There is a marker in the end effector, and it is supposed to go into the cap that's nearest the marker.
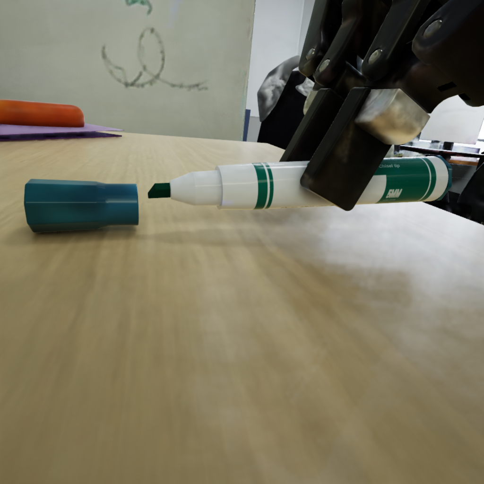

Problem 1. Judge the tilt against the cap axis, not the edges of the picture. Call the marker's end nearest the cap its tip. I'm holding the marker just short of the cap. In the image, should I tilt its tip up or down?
Up
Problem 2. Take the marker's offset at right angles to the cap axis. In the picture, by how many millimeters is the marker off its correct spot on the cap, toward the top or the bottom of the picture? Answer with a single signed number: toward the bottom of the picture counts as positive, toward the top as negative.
-4.0 mm
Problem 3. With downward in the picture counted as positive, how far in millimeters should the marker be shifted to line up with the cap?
+4.0 mm
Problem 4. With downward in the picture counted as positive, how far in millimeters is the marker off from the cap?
-4.0 mm
